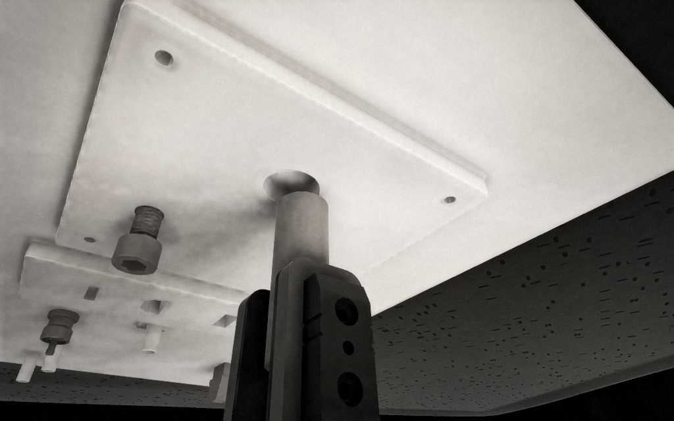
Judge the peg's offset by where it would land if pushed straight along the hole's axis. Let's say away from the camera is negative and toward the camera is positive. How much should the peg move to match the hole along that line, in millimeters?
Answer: +4.9 mm
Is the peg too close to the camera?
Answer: No.
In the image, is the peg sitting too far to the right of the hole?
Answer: Yes
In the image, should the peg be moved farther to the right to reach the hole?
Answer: No
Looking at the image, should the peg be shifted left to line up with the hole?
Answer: Yes
